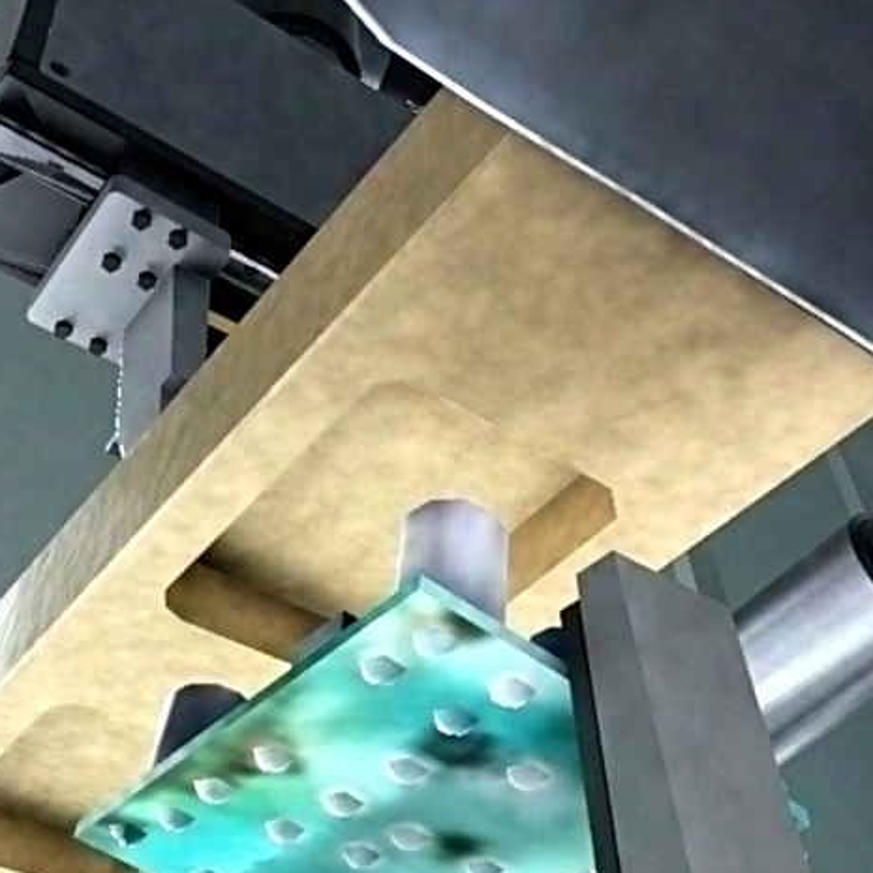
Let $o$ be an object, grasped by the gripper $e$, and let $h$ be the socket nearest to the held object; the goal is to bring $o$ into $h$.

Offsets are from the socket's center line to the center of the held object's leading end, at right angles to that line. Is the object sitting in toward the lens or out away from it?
in
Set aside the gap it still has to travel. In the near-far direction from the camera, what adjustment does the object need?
Move it farther from the camera.
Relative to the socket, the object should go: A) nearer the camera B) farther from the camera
B
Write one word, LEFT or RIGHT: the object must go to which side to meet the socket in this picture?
LEFT
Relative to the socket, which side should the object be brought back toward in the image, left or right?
Left
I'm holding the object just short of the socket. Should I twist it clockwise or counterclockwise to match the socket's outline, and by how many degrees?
Counterclockwise, 2.2 degrees.
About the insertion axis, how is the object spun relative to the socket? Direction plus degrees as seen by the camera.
CW 2.2°
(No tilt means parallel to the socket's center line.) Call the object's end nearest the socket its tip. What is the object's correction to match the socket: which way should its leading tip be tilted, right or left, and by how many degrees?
Left, 7.2 degrees
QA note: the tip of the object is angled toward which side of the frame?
Right
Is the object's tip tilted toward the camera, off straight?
No.
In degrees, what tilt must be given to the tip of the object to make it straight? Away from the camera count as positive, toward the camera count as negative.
-1.9°
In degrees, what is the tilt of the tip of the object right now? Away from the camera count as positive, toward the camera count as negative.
+1.9°
